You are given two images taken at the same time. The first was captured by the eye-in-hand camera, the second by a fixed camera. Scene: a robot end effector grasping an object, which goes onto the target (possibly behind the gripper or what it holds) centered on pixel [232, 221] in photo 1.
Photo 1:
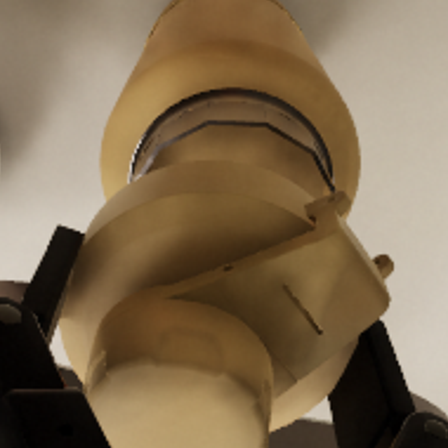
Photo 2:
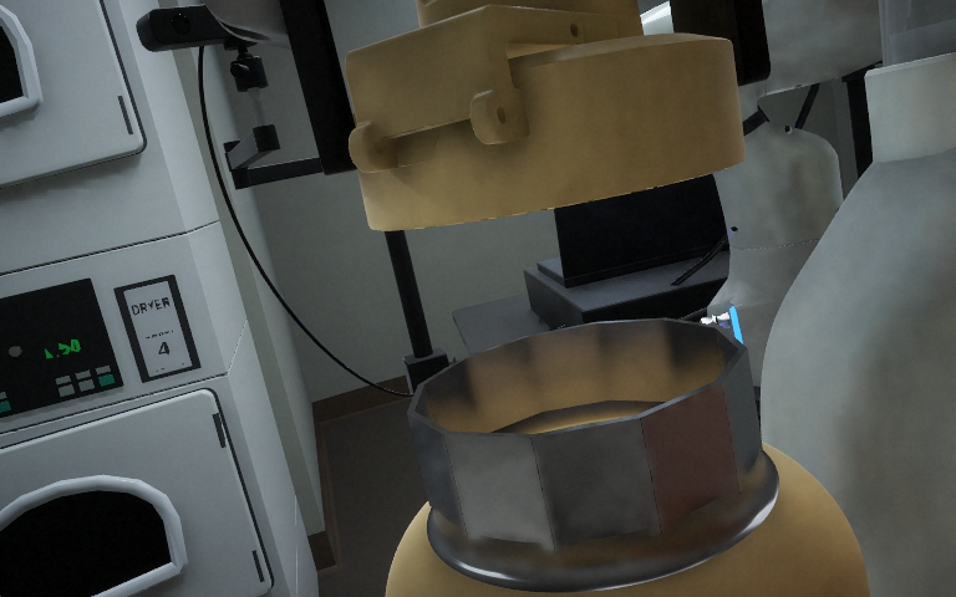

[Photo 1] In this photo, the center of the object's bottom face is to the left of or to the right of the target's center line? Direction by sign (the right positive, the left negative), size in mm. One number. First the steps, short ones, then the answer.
Leading end at [211, 287], target at [232, 221]
Gap along the axis ≈ 32.4 mm
Pushed straight on, it lands at [212, 231]
Its miss has a component of 20.1 px to the left
Scale that way ≈ 3.42 px/mm
Offset = 20.1 / 3.42 = 5.9 mm
Answer: -5.9

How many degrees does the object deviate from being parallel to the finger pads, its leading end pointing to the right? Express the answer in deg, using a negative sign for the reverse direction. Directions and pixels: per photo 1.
1

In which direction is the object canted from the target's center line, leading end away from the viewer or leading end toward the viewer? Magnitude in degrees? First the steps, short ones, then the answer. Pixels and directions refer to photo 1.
Leading end at [211, 287]
30 mm back along its center line: [206, 357]
If it were straight, that would be at [210, 358]
The difference has a component of 1.3 px toward the viewer
At about 3.68 px/mm, that's 1.3 / 3.68 = 0.4 mm
Its tail end leans asin(0.4 / 30) = 1° that way, so its leading end points away from the viewer
Answer: 1° away

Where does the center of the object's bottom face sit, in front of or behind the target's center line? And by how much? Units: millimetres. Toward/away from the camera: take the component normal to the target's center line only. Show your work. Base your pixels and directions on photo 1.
Photo 1: leading end at [211, 287], target at [232, 221]
Photo 2: leading end at [552, 192], target at [569, 367]
Let g be the gap along the axis, d the offset away from photo 1's camera, and s the offset to the right in photo 1
s ≈ -5.9 mm
In photo 1 it looks 16.5 mm out along the axis: 0.43 g + 0.9 d + 0.03 s = 16.5
In photo 2 it looks 32.7 mm out along the axis: 0.96 g + 0.25 d - 0.16 s = 32.7
Solving: g = 32.3 mm, d = 3.1 mm
Answer: 3.1 mm behind

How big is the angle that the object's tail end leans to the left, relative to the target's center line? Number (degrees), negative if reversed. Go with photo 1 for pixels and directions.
1

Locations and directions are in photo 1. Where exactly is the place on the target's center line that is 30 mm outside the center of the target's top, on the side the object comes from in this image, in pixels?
[234, 272]

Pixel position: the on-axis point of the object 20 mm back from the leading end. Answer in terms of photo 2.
[533, 83]

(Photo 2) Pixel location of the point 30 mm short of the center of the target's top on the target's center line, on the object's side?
[538, 211]

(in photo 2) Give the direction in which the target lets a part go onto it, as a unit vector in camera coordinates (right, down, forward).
[0.21, 0.96, 0.19]

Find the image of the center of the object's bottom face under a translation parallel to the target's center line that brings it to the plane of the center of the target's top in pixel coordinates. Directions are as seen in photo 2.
[584, 356]
